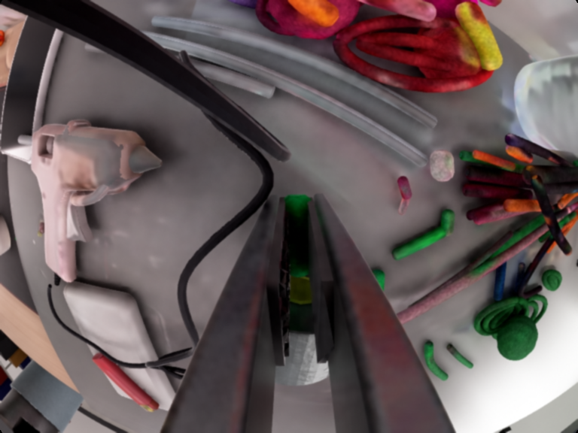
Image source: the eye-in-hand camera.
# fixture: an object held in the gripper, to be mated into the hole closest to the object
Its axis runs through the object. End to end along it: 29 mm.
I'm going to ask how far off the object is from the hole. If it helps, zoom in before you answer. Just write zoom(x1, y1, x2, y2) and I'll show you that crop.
zoom(170, 180, 350, 360)
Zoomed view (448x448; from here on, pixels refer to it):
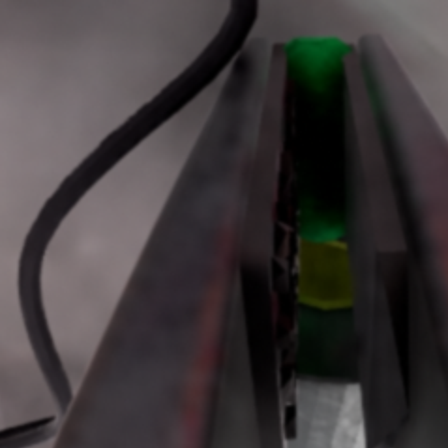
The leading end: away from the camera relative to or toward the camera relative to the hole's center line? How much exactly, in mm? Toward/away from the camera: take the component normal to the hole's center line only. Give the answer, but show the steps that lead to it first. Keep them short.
Leading end at (320, 234), hole at (321, 269)
Gap along the axis ≈ 7.8 mm
Pushed straight in, it lands at (312, 277)
Its miss has a component of 9.0 px toward the camera
Scale that way ≈ 3.5 px/mm
Offset = 9.0 / 3.5 = 2.6 mm
Final answer: toward, 2.6 mm
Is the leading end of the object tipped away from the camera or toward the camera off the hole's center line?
toward
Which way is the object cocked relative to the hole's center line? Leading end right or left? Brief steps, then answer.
Leading end at (320, 234)
20 mm back along its center line: (316, 100)
If it were straight, that would be at (341, 105)
The difference has a component of 25.2 px left
At about 7.34 px/mm, that's 25.2 / 7.34 = 3.4 mm
Its rear end leans asin(3.4 / 20) = 10° that way, so its leading end points right
Final answer: right
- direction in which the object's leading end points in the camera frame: [0.03, 0.98, 0.17]
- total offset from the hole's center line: 2.8 mm
